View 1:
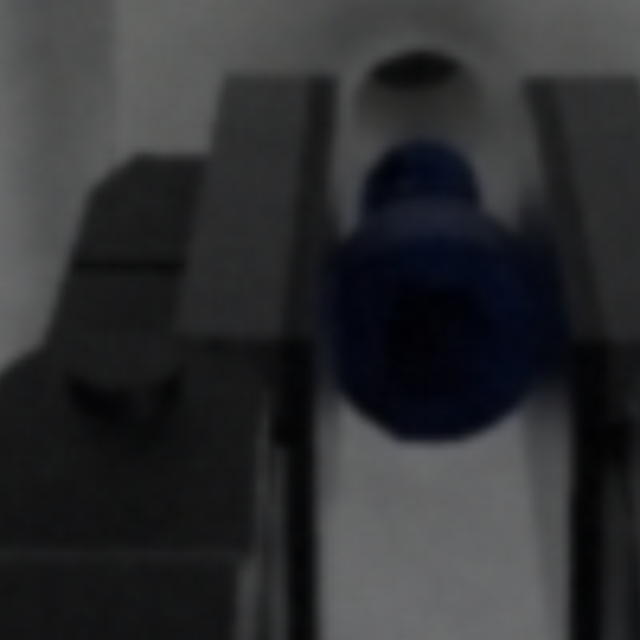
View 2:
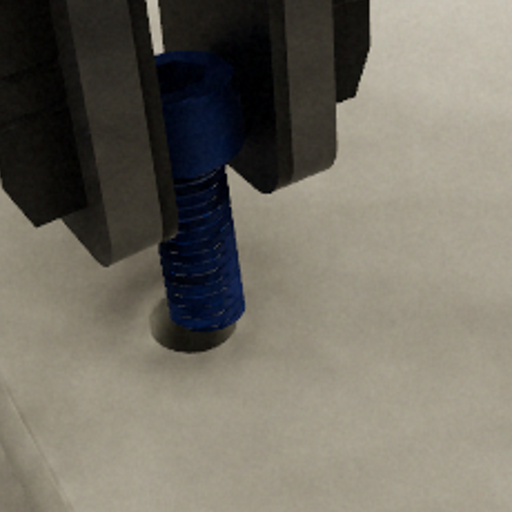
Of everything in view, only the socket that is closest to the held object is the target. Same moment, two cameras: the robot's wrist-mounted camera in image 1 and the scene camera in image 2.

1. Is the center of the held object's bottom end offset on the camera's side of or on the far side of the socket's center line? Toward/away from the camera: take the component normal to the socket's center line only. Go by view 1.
Far side
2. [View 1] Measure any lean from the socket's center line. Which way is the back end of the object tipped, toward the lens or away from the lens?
Toward the lens
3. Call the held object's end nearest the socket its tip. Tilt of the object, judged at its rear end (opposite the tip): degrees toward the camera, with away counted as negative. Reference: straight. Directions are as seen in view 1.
11°
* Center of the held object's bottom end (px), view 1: (420, 197)
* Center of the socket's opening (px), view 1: (419, 116)
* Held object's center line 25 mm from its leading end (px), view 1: (434, 332)
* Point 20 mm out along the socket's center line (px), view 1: (435, 270)
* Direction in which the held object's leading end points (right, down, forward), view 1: [0.01, -0.14, 0.99]
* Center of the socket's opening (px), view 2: (192, 319)
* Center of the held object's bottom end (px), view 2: (207, 311)
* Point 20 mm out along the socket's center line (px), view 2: (187, 169)
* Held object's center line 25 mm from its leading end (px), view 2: (173, 89)
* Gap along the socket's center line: 4.3 mm
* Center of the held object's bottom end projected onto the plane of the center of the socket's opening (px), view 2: (208, 341)
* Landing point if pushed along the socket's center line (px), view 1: (417, 166)
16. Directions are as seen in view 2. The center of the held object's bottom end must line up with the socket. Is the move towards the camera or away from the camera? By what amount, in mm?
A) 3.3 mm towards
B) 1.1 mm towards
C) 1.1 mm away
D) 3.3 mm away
D
